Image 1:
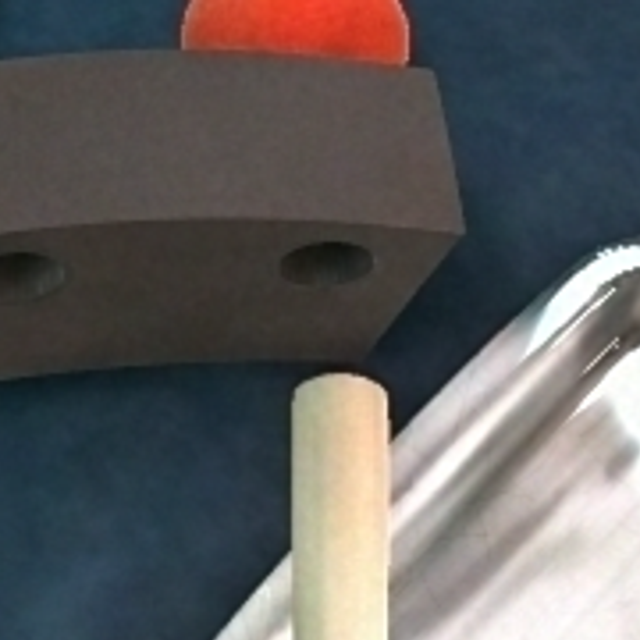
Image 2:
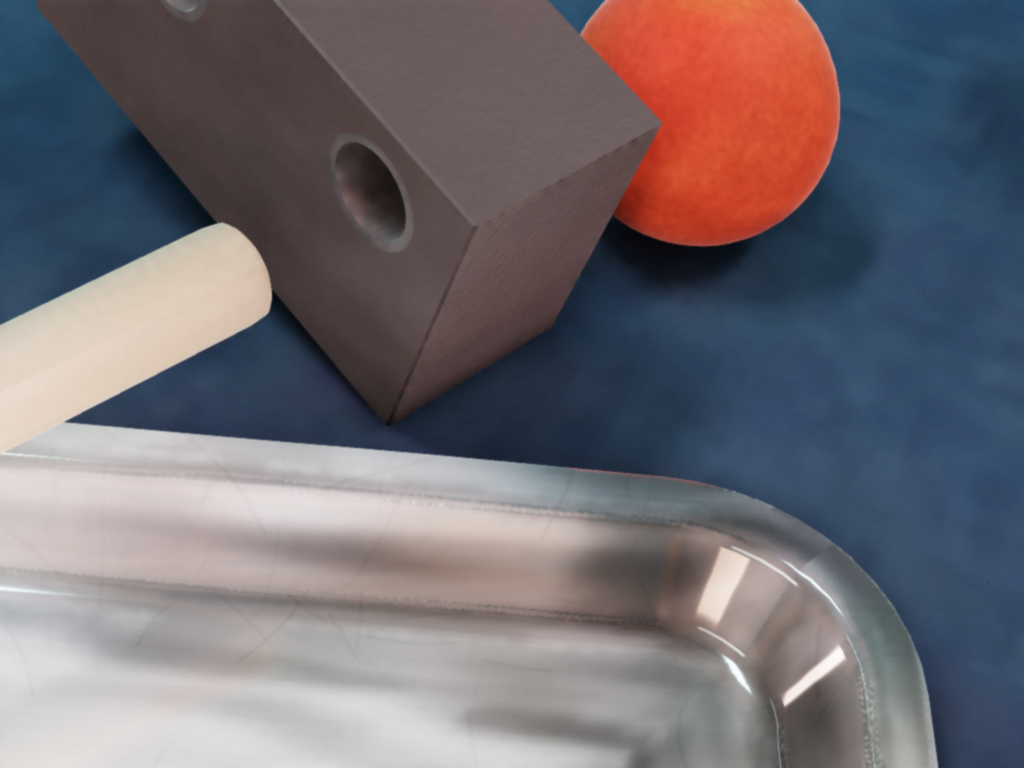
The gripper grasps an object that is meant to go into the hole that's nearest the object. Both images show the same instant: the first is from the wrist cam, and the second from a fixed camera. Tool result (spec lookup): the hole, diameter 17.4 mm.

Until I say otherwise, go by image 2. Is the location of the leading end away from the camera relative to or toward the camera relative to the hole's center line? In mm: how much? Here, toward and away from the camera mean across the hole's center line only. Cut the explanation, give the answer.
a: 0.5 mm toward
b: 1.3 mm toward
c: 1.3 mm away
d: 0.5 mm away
c

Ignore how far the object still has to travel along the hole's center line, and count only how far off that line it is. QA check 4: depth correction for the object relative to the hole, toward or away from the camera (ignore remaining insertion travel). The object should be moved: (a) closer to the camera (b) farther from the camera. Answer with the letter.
a

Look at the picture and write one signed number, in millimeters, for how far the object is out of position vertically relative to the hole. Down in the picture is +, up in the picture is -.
+1.4 mm

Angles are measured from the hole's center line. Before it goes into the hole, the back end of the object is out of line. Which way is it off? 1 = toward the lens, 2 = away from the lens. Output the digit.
2

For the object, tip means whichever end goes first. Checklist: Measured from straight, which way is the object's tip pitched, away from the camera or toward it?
The tip is pitched 6° toward the camera.
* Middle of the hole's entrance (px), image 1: (326, 265)
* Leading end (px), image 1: (339, 382)
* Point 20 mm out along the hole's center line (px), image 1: (336, 359)
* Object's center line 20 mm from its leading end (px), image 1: (340, 489)
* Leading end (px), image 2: (252, 264)
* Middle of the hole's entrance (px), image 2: (369, 192)
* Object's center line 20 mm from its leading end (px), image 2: (139, 320)
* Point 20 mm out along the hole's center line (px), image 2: (271, 244)
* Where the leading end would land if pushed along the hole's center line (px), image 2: (370, 202)
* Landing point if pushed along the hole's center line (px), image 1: (328, 269)
